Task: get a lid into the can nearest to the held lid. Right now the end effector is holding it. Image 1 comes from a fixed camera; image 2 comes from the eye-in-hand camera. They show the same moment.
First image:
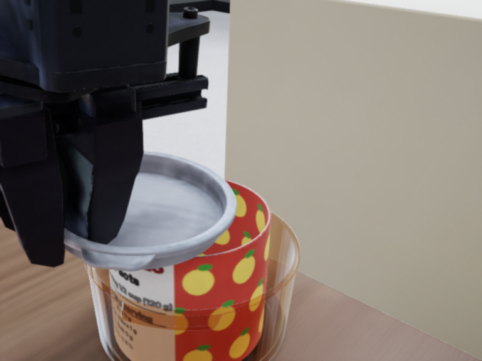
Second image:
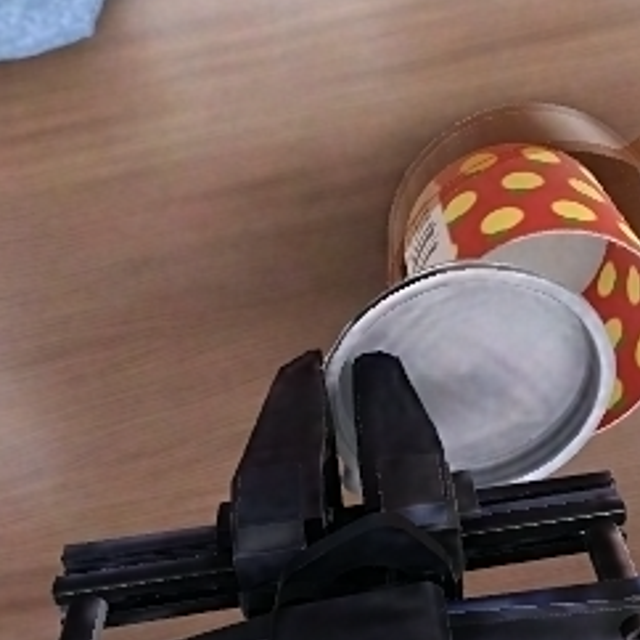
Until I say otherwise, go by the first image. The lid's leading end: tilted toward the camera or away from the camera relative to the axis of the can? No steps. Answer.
Away
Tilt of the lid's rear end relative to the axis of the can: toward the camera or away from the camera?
Toward
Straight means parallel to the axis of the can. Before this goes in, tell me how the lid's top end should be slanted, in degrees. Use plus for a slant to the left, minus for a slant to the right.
+4°
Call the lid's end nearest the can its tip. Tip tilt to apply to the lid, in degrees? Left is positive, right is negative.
-4°
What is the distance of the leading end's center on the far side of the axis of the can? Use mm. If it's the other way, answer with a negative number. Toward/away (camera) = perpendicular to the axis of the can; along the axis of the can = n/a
-11.6
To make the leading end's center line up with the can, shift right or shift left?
Right
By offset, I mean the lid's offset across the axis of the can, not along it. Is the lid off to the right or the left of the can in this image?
The left
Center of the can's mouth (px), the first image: [189, 210]
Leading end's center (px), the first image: [137, 216]
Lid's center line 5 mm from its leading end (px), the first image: [138, 204]
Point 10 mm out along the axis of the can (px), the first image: [189, 187]
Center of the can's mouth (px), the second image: [551, 344]
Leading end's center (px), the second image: [463, 366]
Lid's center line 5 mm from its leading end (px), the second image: [467, 381]
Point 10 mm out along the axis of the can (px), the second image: [561, 370]
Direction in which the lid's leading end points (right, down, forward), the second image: [-0.15, -0.46, 0.87]
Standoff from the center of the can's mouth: 5.2 mm
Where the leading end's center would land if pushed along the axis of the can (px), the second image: [460, 353]
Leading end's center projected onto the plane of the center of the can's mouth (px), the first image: [138, 228]
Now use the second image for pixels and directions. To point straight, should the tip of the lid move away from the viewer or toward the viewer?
away
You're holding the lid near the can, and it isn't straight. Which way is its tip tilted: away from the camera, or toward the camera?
toward
